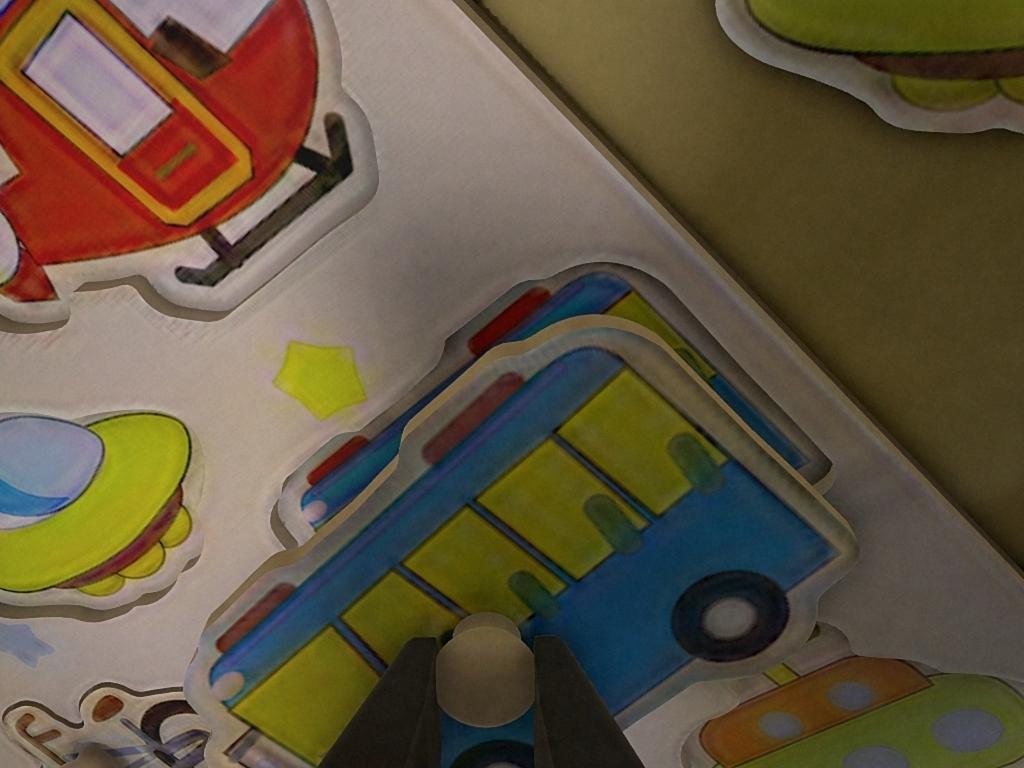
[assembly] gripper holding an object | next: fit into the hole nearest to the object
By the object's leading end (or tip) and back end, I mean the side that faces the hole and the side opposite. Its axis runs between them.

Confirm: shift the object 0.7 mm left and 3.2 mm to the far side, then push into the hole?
No. Tilt the object's back end 8.5° left and 8.6° to the far side, pivoting on its leading end. Then make that move, and push it straight in.

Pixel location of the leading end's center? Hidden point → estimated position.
(491, 628)

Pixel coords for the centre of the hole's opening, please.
(513, 518)

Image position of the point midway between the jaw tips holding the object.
(486, 678)

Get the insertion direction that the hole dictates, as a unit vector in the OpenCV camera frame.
[0.17, -0.53, 0.83]

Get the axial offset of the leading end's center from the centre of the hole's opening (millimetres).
23.5

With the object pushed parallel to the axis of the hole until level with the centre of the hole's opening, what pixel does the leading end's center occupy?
(522, 503)

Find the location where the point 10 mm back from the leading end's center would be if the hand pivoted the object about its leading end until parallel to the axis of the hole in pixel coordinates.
(474, 694)
